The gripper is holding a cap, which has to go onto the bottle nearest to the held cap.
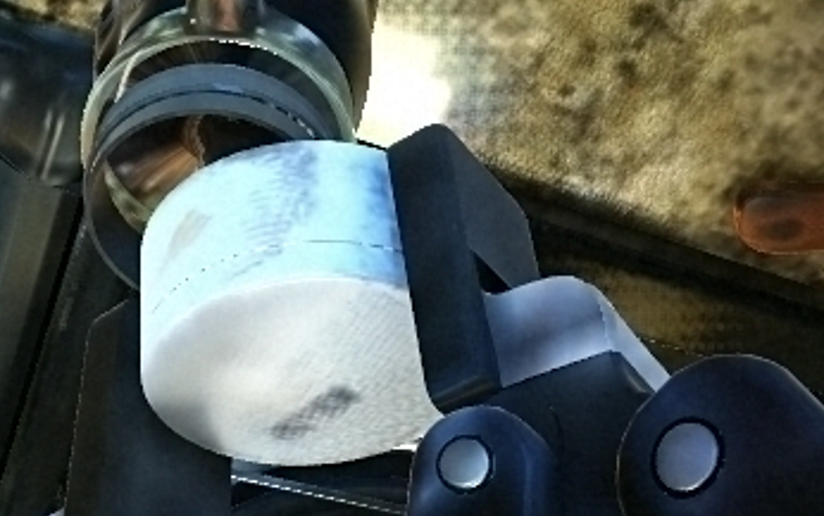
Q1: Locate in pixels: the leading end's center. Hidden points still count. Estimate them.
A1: x=305, y=255
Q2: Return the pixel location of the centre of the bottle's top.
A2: x=211, y=217
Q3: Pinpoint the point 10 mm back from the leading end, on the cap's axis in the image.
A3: x=310, y=319
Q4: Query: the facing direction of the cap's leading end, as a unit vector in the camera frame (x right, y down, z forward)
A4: [-0.08, -0.75, 0.66]
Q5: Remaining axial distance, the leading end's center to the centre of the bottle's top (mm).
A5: 8 mm
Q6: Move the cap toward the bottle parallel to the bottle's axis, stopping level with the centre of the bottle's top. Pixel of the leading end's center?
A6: x=306, y=220
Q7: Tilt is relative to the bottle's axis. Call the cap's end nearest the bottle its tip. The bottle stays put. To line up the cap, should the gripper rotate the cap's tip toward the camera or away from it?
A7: Rotate the tip 12° away from the camera.
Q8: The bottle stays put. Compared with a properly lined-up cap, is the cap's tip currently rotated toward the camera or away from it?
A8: The tip is rotated 12° toward the camera.
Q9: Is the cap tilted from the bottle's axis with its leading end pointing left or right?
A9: left
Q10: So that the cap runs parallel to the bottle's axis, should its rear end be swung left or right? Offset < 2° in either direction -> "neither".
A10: left
